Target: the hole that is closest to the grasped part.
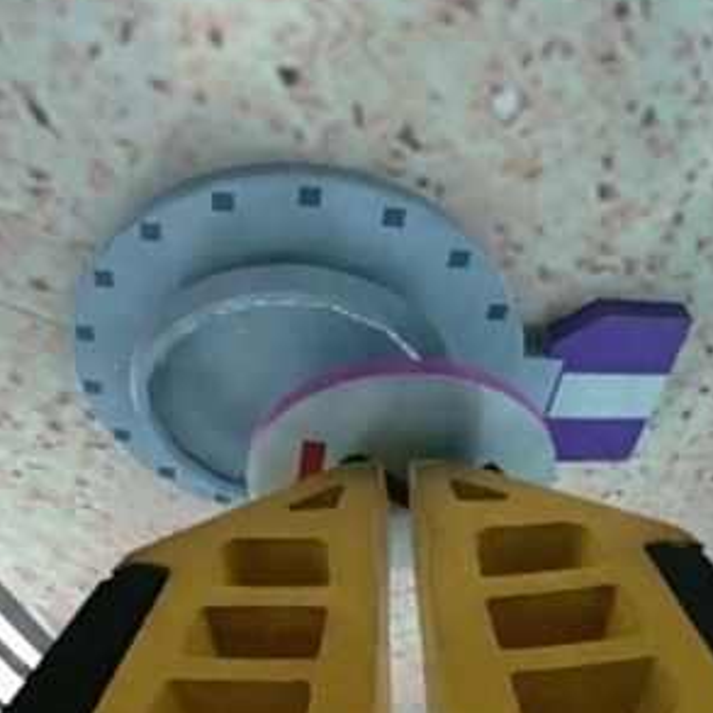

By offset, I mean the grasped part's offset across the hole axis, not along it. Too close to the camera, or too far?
Too close.

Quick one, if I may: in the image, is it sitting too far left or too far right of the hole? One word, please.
right

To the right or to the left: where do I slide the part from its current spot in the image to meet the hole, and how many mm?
To the left, 15.2 mm
